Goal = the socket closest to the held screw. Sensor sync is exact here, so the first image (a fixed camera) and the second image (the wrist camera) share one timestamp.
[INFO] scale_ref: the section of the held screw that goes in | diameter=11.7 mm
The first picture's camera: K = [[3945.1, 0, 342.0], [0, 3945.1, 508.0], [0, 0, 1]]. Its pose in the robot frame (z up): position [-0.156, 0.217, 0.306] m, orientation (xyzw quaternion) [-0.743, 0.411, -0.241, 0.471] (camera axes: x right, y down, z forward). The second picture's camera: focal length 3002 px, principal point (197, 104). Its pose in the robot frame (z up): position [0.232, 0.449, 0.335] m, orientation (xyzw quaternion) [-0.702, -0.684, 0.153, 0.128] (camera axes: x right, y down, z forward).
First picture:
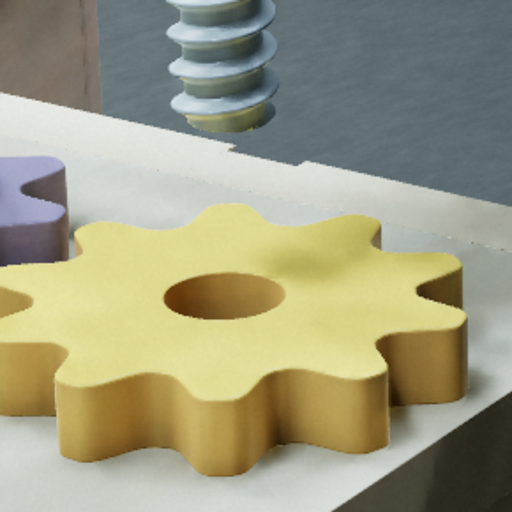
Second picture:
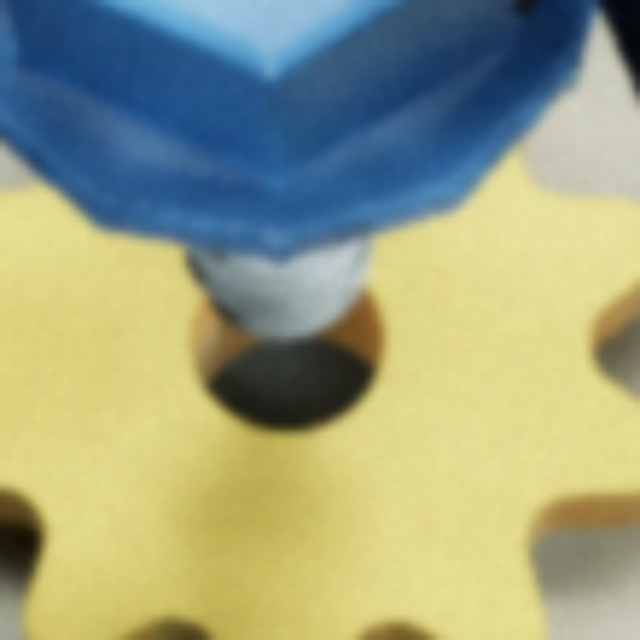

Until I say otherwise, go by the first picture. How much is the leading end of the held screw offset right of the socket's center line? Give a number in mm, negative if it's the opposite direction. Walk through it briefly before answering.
Lower end at (225, 117), socket at (224, 295)
Gap along the axis ≈ 20.0 mm
Pushed straight in, it lands at (233, 289)
Its miss has a component of 9.1 px right
Scale that way ≈ 9.14 px/mm
Offset = 9.1 / 9.14 = 1.0 mm
Answer: 1.0
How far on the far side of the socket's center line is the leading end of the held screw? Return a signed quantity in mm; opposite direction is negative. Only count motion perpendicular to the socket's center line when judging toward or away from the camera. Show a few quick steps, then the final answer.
The first picture: lower end at (225, 117), socket at (224, 295)
The second picture: lower end at (284, 263), socket at (287, 338)
Let g be the gap along the axis, d the offset away from the first picture's camera, and s the offset to the right in the first picture
s ≈ 1.0 mm
In the first picture it looks 19.0 mm out along the axis: 0.92 g + 0.39 d = 19.0
In the second picture it looks 4.7 mm out along the axis: 0.32 g - 0.77 d - 0.55 s = 4.7
Solving: g = 20.0 mm, d = 1.5 mm
Answer: 1.5
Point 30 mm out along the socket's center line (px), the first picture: (212, 34)
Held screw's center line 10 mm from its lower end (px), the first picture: (221, 29)
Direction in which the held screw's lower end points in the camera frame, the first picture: [0.03, 0.89, 0.45]
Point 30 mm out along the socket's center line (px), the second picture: (281, 179)
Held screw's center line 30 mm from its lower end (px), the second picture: (276, 67)
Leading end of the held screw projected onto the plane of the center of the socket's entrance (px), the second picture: (288, 362)
